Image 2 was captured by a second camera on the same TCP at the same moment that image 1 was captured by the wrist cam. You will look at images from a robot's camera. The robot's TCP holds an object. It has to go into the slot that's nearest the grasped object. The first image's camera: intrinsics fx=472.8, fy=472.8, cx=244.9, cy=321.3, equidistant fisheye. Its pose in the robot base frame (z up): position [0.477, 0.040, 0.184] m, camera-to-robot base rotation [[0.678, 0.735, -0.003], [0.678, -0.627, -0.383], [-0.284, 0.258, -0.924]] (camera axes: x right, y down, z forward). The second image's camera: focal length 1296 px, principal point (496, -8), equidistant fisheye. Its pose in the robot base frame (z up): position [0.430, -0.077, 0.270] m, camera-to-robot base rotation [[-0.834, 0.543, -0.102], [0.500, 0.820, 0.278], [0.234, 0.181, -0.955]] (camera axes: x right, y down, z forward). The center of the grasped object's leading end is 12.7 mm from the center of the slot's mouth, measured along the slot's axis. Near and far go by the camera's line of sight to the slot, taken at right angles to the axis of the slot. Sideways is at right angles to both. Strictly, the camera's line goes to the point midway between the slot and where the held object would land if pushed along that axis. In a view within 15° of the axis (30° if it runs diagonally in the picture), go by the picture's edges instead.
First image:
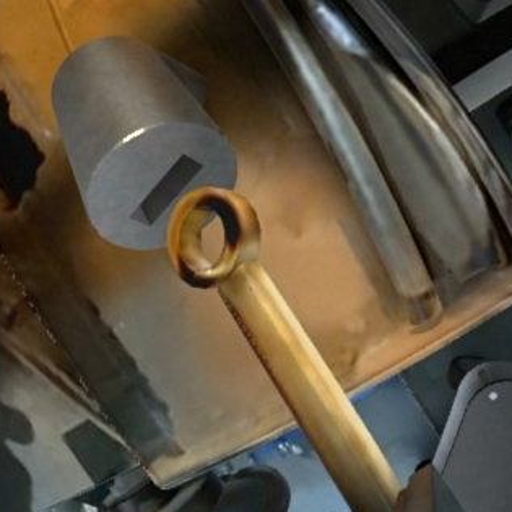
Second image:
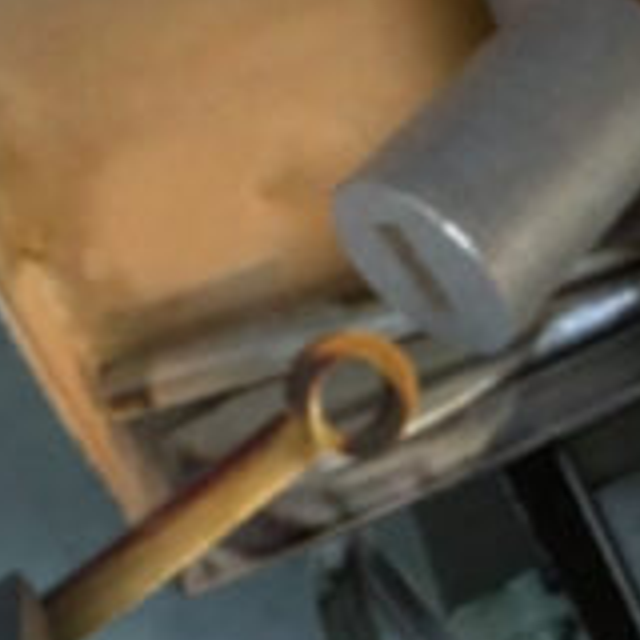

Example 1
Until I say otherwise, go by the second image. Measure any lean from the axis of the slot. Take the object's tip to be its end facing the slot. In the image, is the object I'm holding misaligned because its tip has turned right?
Yes
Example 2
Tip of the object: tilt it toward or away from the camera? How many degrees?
Away, 8°
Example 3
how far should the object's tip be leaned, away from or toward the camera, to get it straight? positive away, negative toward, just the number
+8°
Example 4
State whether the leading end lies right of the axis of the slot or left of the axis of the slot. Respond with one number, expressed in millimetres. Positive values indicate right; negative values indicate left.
6.5
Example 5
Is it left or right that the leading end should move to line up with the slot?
left
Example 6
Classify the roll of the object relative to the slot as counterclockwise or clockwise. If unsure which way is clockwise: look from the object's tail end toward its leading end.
counterclockwise
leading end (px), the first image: (189, 203)
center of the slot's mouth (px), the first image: (165, 191)
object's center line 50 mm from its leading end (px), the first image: (331, 426)
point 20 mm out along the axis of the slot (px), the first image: (199, 251)
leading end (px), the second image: (398, 354)
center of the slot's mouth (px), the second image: (417, 271)
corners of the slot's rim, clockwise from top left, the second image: (372, 223), (397, 224), (463, 319), (437, 316)
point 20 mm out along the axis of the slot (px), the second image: (333, 360)
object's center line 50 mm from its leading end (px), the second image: (136, 564)
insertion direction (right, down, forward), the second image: [0.59, -0.56, 0.58]
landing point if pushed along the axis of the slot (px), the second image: (450, 298)
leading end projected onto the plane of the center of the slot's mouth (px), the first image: (168, 168)
